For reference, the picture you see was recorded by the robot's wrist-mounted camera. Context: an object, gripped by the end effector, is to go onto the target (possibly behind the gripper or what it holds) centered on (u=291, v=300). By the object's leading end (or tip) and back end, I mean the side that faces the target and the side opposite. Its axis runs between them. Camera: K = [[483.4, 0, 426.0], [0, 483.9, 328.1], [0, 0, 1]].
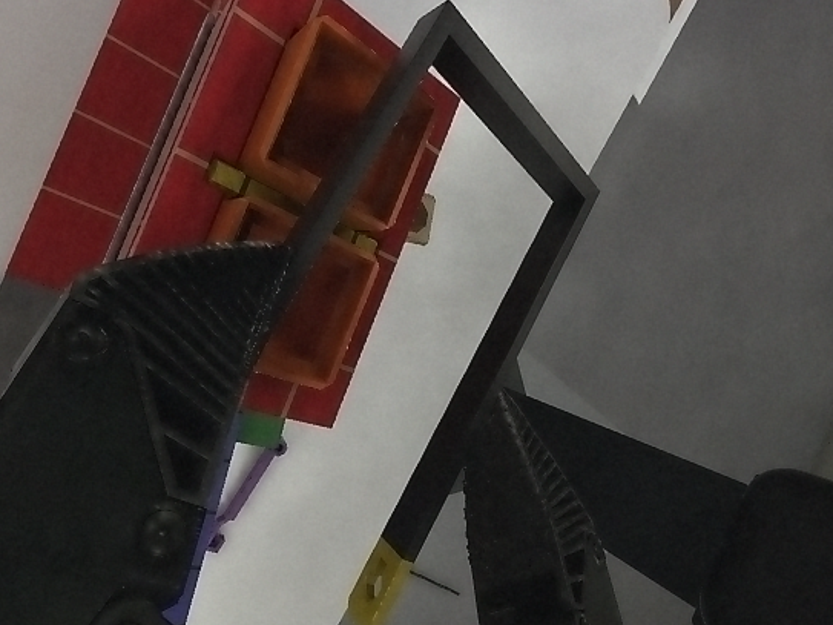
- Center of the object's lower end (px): (384, 335)
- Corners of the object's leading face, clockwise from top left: (418, 18), (567, 194), (353, 611), (88, 562)
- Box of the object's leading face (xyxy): [88, 18, 567, 611]
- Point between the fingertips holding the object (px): (392, 293)
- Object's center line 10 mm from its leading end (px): (401, 342)
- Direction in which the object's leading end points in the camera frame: [-0.55, -0.16, 0.82]
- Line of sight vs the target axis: 19.4 deg
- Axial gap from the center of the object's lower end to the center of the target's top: 6 mm
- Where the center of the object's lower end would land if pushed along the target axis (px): (374, 331)
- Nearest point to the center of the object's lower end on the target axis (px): (298, 303)
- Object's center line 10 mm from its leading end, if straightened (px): (401, 342)
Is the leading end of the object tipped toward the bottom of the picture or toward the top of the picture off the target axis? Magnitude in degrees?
Down, 1.1 deg
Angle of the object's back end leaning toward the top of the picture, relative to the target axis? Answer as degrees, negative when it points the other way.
1.1
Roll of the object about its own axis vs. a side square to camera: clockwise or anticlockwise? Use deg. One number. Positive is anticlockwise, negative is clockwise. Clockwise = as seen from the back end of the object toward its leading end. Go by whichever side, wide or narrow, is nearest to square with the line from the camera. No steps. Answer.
-10.4
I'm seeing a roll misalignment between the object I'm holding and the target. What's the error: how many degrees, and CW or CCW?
9.3° CW
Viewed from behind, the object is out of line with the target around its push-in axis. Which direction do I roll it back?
Counterclockwise
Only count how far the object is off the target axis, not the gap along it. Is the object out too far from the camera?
Yes
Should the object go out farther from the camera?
No
